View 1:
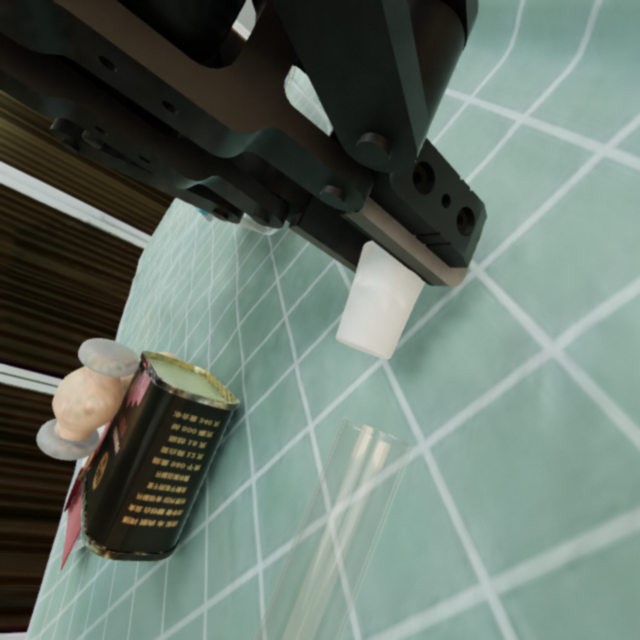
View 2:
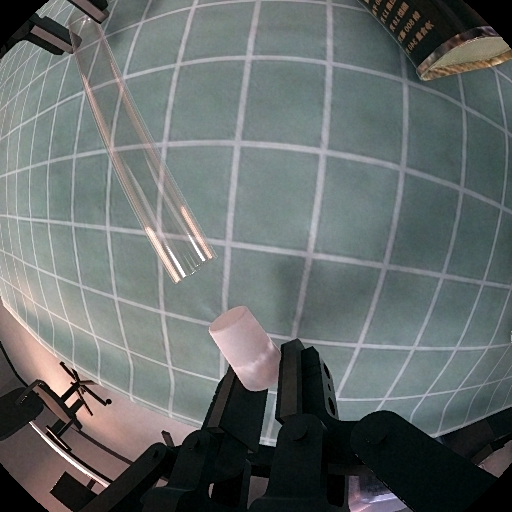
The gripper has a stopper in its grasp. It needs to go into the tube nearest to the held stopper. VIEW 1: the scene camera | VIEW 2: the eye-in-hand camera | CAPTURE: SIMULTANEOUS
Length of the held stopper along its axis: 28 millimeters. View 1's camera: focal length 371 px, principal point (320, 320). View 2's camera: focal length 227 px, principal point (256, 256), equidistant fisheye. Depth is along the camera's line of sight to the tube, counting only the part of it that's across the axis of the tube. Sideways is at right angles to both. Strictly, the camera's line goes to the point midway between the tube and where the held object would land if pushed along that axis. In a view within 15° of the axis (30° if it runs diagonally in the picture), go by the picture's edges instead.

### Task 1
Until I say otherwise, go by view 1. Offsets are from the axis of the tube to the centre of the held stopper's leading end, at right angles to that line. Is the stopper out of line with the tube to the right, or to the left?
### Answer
left
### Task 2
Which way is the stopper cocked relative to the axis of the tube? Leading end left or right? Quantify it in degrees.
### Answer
1 deg right
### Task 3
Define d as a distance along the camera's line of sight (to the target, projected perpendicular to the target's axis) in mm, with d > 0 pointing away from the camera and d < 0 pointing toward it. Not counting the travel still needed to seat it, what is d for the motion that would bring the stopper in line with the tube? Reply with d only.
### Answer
2.4
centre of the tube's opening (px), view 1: (377, 431)
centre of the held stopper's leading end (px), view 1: (361, 349)
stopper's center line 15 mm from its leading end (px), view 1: (381, 298)
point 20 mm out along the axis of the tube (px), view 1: (404, 362)
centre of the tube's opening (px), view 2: (195, 270)
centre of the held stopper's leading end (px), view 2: (227, 318)
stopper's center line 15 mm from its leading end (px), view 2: (248, 349)
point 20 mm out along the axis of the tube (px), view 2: (222, 312)
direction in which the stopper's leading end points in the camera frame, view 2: [-0.50, -0.86, -0.15]
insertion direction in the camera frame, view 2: [-0.49, -0.86, -0.16]
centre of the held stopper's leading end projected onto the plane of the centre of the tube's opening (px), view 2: (197, 272)
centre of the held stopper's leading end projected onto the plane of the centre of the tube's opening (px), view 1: (335, 414)
